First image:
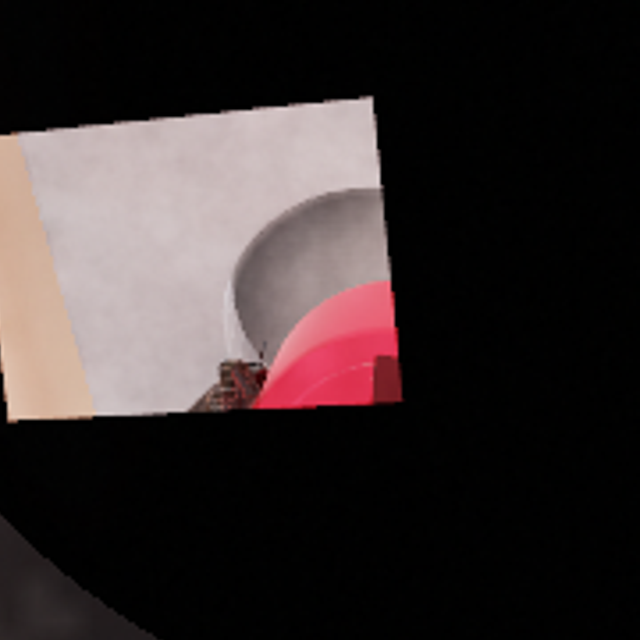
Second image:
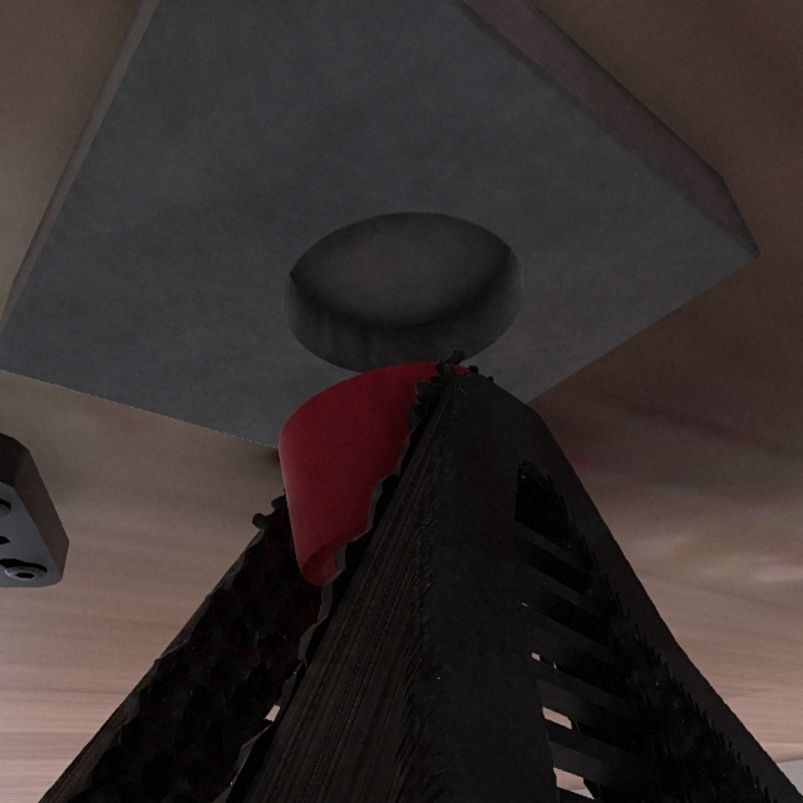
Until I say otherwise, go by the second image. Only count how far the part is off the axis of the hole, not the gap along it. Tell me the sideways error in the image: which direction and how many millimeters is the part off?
Left, 3.9 mm

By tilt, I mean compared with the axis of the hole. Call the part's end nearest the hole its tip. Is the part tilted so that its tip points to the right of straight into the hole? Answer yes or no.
no

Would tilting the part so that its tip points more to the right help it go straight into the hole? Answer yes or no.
yes

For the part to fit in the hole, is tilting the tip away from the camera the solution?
Yes

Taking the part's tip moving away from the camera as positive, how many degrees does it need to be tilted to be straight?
4°

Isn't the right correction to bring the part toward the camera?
Yes

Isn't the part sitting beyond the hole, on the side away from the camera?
Yes
